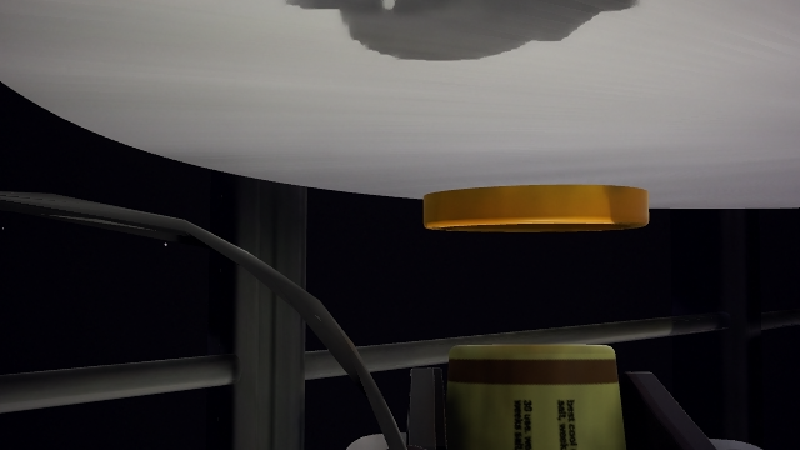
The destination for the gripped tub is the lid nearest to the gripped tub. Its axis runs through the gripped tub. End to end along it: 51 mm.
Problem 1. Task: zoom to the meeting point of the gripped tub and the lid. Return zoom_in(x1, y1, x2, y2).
zoom_in(340, 130, 660, 450)
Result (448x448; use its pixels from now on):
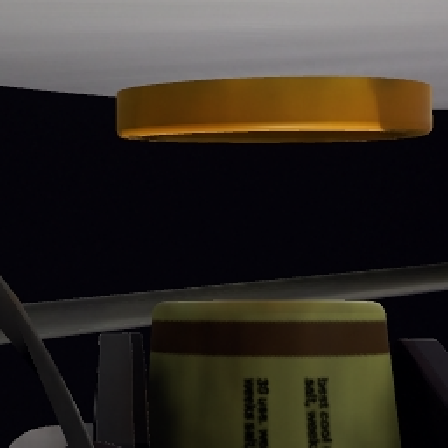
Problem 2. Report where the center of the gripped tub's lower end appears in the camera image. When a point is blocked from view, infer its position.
x=266, y=301
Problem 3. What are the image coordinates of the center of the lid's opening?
x=270, y=136
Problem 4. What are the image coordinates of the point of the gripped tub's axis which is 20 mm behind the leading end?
x=270, y=426
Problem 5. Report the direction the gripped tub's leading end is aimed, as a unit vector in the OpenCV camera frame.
[0.00, -0.98, 0.18]
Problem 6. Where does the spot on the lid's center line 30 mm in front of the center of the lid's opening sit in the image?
x=271, y=320
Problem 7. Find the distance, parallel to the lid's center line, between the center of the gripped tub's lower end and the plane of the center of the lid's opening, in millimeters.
27 mm
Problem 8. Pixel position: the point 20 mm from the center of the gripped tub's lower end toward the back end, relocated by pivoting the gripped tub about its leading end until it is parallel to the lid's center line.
x=266, y=423
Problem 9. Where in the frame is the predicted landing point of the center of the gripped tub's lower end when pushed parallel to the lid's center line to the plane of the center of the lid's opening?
x=265, y=136
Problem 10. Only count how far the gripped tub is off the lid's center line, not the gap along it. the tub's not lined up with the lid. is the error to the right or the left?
to the left
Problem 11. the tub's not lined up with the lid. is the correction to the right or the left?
to the right
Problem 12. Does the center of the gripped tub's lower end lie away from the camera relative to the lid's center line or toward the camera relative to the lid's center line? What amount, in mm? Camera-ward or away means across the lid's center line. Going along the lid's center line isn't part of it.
Unclear from this view: probably between 6 mm toward and 20 mm away. A closer look or another angle would help.
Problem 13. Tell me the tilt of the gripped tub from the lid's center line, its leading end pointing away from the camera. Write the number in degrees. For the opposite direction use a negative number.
7
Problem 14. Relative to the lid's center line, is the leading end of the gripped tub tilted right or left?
left
